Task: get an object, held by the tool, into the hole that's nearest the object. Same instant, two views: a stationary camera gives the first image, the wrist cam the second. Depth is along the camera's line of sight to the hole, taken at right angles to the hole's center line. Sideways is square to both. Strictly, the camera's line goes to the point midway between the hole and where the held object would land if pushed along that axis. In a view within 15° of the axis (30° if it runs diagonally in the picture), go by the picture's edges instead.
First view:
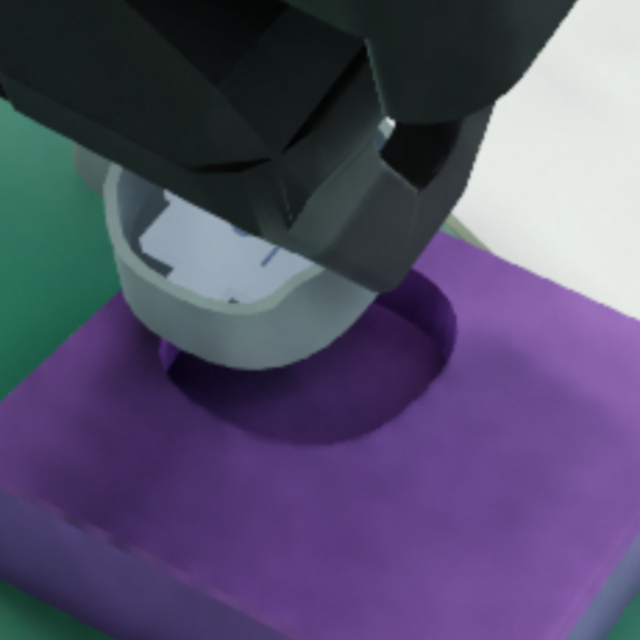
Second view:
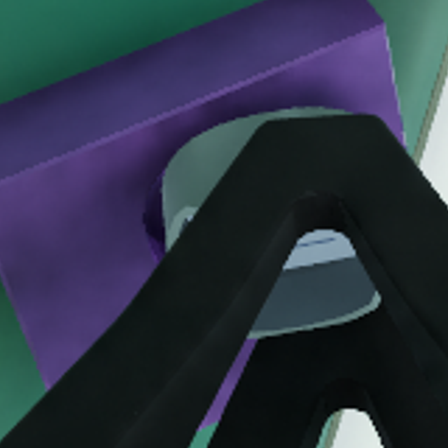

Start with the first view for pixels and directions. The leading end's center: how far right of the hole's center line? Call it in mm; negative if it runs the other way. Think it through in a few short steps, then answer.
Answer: Leading end at (266, 249), hole at (311, 335)
Gap along the axis ≈ 6.0 mm
Pushed straight in, it lands at (263, 294)
Its miss has a component of 50.2 px left
Scale that way ≈ 10.1 px/mm
Offset = 50.2 / 10.1 = 5.0 mm
Answer: -5.0
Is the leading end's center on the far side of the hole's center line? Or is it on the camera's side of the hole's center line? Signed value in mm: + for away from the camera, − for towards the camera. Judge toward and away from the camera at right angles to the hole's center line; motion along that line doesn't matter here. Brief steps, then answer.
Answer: The first view: leading end at (266, 249), hole at (311, 335)
The second view: leading end at (278, 185), hole at (254, 198)
Let g be the gap along the axis, d the offset away from the first view's camera, and s the offset to the right in the first view
s ≈ -5.0 mm
In the first view it looks 8.0 mm out along the axis: 0.73 g + 0.68 d + 0.01 s = 8.0
In the second view it looks 3.4 mm across the axis (right is positive): 0.94 d + 0.34 s = 3.4
Solving: g = 6.0 mm, d = 5.4 mm
Answer: +5.4
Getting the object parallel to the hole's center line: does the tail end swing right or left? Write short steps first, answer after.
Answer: Leading end at (266, 249)
10 mm back along its center line: (257, 184)
If it were straight, that would be at (271, 169)
The difference has a component of 13.3 px left
At about 10.63 px/mm, that's 13.3 / 10.63 = 1.3 mm
Its tail end leans asin(1.3 / 10) = 7° that way, so its leading end points right
Answer: right
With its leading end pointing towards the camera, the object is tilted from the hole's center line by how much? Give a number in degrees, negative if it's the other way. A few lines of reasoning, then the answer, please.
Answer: If it were straight, the object would be seen about 49° from end-on
It's seen about 38° from end-on
Its tail end leans 49 - 38 = 11° towards the camera, so its leading end points away from the camera
Answer: -11
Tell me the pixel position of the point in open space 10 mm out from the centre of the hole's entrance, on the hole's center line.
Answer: (317, 258)
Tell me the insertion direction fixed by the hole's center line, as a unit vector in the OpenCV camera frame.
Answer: [-0.13, 0.68, 0.72]
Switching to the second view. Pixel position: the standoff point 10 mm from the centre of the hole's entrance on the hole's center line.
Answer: (283, 252)
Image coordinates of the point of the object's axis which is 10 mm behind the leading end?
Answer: (289, 247)
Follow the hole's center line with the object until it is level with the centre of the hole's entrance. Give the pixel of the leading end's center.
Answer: (261, 153)
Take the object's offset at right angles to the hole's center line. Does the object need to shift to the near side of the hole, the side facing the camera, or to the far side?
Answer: far
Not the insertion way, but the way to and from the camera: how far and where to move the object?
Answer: 6.5 mm farther from the camera
